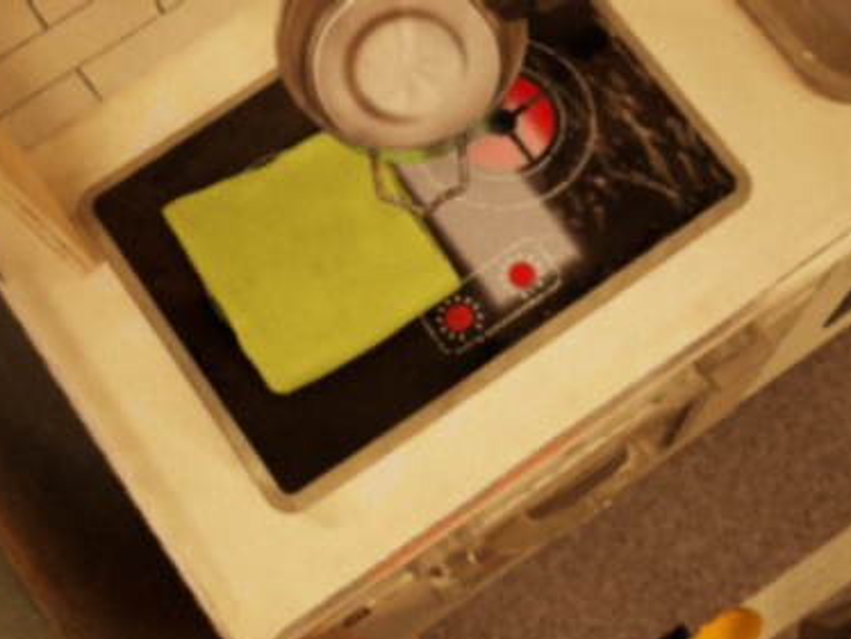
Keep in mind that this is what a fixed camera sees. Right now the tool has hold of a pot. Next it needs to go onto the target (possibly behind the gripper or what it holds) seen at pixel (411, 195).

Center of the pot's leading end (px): [407, 67]
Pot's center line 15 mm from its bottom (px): [403, 50]
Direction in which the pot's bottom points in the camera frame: [0.03, 0.19, 0.98]

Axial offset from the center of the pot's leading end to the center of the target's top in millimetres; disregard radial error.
Hard to tell at this size: probably 43 to 108 mm. A closer look would help.
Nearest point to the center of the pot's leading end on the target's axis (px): [391, 100]
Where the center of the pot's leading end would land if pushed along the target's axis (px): [425, 166]
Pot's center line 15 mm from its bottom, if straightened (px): [403, 49]

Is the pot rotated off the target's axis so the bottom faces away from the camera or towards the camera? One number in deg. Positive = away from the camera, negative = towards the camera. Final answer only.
0.7

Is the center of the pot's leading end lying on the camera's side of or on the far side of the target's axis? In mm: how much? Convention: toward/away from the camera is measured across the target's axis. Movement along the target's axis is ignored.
13.2 mm to the far side

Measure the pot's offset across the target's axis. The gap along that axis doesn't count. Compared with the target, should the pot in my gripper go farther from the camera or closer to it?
It should go closer to the camera.
